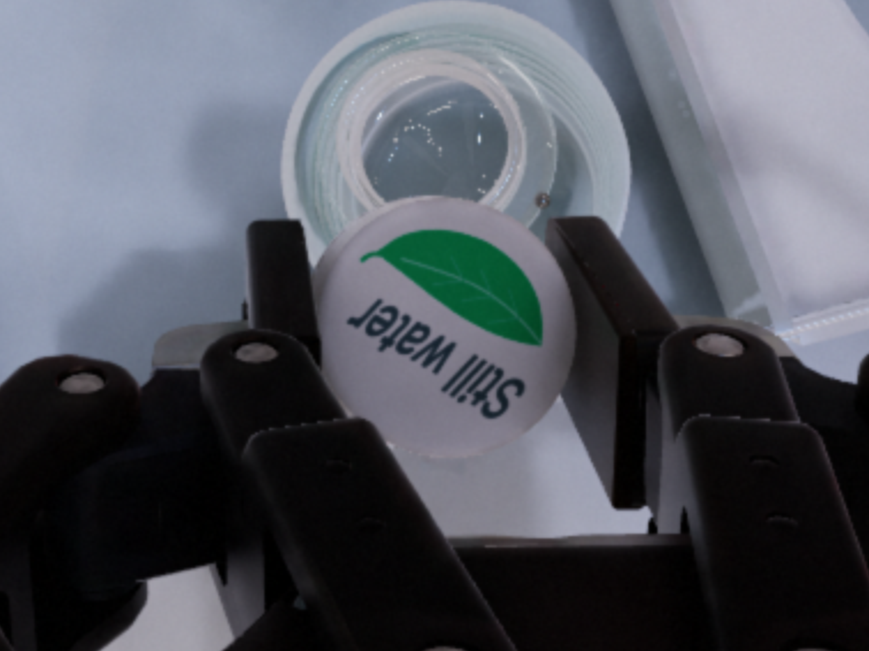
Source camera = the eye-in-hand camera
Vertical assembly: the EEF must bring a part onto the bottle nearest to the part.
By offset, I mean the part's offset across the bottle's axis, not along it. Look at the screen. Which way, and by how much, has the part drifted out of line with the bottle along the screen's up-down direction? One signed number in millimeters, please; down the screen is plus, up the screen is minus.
+24.5 mm

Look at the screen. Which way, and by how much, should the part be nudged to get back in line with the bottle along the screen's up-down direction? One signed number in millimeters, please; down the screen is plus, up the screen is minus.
-24.5 mm

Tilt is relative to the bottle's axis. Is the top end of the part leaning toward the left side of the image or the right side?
Right side

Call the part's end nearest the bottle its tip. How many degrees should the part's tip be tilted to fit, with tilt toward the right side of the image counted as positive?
12°

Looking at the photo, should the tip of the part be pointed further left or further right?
It should be pointed further right.
